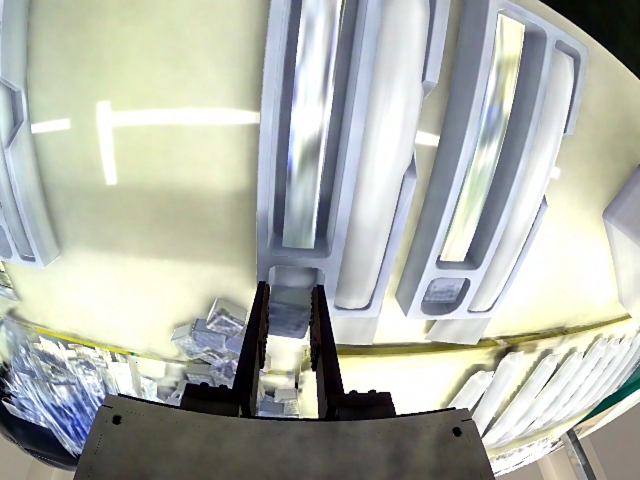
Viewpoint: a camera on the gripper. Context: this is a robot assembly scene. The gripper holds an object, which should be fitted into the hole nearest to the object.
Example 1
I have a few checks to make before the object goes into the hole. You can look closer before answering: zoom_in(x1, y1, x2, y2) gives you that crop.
zoom_in(220, 230, 350, 360)
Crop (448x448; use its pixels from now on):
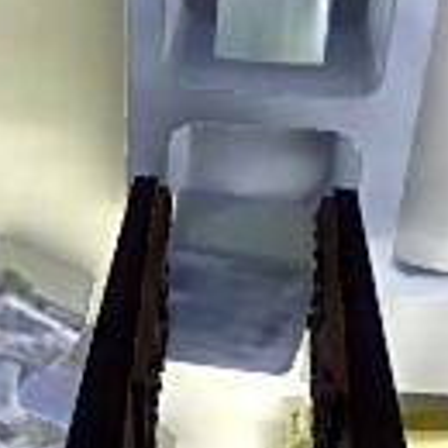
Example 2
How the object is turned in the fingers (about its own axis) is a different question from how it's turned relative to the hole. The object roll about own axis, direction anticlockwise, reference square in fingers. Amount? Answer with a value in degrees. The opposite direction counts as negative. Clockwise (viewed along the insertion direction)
-7
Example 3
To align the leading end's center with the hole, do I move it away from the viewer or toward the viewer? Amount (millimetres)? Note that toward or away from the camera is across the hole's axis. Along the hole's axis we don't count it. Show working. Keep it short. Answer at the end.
Leading end at [236, 250], hole at [260, 199]
Gap along the axis ≈ 13.1 mm
Pushed straight in, it lands at [239, 206]
Its miss has a component of 7.6 px away from the viewer
Scale that way ≈ 3.76 px/mm
Offset = 7.6 / 3.76 = 2.0 mm
=> 2.0 mm toward
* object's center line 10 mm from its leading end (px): [234, 289]
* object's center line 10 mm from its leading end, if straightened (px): [234, 287]
